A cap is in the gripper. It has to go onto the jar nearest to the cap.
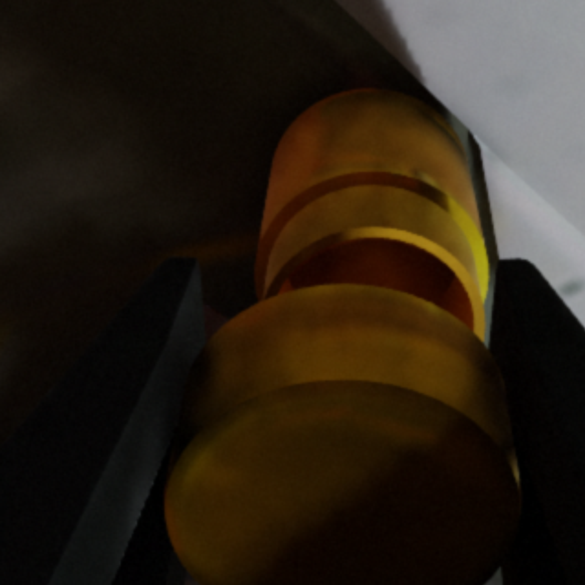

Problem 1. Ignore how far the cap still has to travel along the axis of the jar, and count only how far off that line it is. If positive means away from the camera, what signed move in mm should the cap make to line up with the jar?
+6.4 mm

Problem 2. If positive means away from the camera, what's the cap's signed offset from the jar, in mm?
-6.4 mm

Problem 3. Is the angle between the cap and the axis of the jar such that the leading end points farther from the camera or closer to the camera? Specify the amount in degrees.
closer, 7°

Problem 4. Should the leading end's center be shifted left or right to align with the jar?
right
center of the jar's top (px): (372, 327)
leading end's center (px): (345, 414)
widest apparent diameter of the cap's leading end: 325 px
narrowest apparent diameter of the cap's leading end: 246 px
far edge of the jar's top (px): (372, 423)
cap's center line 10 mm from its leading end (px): (343, 508)
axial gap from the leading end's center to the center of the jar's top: 22.7 mm
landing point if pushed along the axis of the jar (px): (348, 276)
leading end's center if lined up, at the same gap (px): (375, 474)
